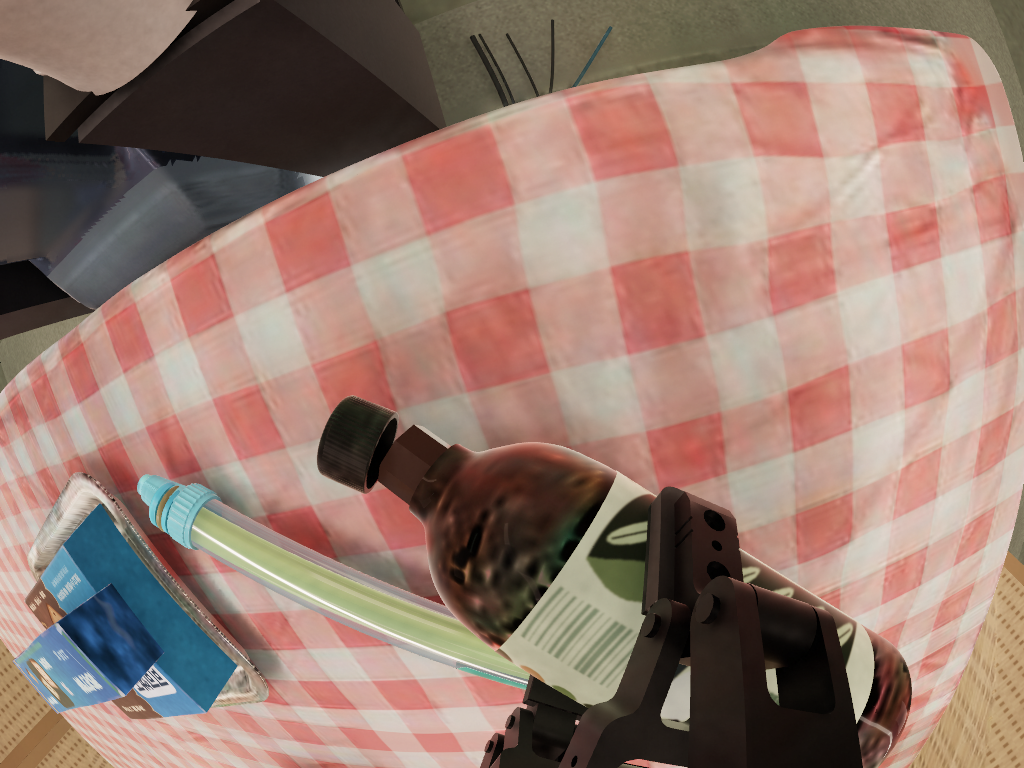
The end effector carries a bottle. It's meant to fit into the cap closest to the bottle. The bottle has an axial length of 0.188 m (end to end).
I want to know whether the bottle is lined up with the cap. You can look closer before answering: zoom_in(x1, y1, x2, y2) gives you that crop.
zoom_in(350, 340, 660, 650)
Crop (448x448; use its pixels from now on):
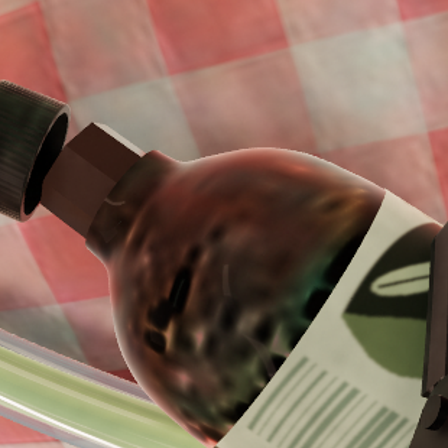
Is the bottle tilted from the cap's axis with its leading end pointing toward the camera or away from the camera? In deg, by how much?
Away, 10°
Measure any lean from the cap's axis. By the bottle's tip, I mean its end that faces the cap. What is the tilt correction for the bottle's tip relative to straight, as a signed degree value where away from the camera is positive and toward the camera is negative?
-10°
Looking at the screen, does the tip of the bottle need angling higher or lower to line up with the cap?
Lower
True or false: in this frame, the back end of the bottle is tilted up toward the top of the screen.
False
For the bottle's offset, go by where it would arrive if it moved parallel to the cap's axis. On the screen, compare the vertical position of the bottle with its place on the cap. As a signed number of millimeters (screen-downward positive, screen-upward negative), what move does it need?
+2 mm
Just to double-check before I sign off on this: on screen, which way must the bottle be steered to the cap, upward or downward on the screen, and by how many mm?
Downward, 2 mm
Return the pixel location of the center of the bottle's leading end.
(73, 163)
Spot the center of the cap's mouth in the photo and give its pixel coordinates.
(46, 164)
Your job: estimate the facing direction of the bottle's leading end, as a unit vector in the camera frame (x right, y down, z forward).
[-0.82, -0.52, 0.22]
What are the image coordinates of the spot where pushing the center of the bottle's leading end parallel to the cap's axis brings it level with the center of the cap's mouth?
(50, 154)
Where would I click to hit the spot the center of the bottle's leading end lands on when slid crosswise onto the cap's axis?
(69, 173)
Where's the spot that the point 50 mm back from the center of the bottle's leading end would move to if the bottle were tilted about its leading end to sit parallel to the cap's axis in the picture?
(284, 241)
